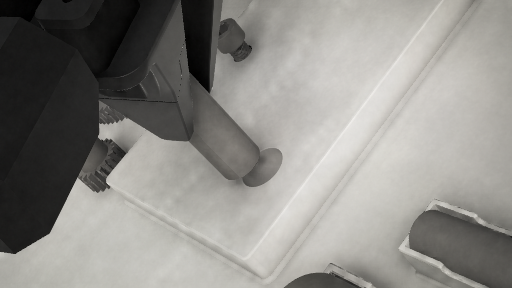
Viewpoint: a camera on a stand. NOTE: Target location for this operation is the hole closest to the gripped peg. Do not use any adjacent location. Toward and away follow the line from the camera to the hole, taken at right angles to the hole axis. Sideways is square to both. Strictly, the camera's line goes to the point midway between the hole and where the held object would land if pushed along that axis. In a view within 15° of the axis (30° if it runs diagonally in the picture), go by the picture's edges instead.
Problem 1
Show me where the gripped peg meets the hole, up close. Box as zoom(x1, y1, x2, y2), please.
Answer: zoom(150, 60, 310, 220)
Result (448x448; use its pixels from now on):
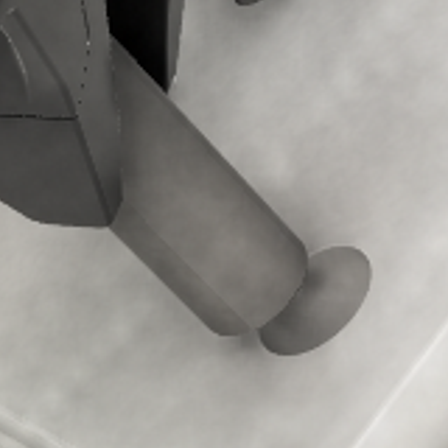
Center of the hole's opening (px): (313, 299)
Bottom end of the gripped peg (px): (256, 286)
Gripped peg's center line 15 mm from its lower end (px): (187, 214)
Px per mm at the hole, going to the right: 8.0
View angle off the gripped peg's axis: 54.0°
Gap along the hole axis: 4.3 mm
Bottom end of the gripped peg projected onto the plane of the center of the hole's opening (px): (276, 306)
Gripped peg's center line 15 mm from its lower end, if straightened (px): (186, 213)
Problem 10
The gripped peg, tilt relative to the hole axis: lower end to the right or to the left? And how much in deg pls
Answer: 0.0°
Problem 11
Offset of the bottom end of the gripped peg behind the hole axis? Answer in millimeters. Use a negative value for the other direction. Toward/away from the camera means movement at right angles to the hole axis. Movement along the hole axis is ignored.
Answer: 4.5
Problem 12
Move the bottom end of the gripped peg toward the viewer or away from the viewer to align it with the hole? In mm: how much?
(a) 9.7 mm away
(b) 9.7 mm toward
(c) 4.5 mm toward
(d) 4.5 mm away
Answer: c
